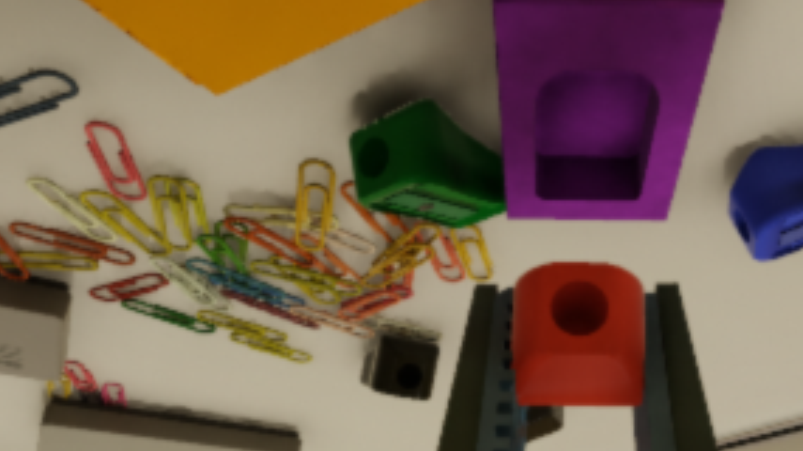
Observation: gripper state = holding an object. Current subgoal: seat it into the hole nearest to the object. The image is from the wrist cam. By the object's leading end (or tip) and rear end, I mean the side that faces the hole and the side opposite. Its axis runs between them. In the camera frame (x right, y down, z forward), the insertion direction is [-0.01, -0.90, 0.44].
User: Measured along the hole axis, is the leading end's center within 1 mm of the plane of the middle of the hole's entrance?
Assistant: no
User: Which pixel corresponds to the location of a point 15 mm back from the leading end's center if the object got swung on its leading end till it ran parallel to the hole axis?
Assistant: (578, 392)
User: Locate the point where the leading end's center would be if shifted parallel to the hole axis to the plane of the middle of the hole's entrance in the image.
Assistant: (575, 137)
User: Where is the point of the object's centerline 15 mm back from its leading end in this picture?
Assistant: (576, 395)
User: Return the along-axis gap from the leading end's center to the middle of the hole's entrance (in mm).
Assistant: 33.4 mm
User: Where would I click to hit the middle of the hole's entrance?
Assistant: (593, 143)
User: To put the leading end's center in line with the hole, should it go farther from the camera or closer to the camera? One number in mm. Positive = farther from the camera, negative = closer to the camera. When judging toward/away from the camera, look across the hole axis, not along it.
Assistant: 1.9
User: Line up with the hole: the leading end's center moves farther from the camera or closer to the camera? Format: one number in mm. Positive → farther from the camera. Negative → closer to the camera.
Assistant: 1.9
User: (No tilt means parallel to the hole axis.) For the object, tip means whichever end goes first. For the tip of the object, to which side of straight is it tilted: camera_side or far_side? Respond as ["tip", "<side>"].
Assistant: ["tip", "camera_side"]
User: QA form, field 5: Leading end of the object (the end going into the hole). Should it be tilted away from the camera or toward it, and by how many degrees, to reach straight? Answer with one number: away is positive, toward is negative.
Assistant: 7°
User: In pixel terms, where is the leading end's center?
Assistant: (577, 303)
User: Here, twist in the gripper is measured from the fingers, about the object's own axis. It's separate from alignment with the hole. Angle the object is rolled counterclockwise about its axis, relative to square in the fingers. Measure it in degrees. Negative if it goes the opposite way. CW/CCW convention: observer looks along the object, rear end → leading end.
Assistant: -1
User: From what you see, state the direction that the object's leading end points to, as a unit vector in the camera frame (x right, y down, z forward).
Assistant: [0.02, -0.95, 0.33]
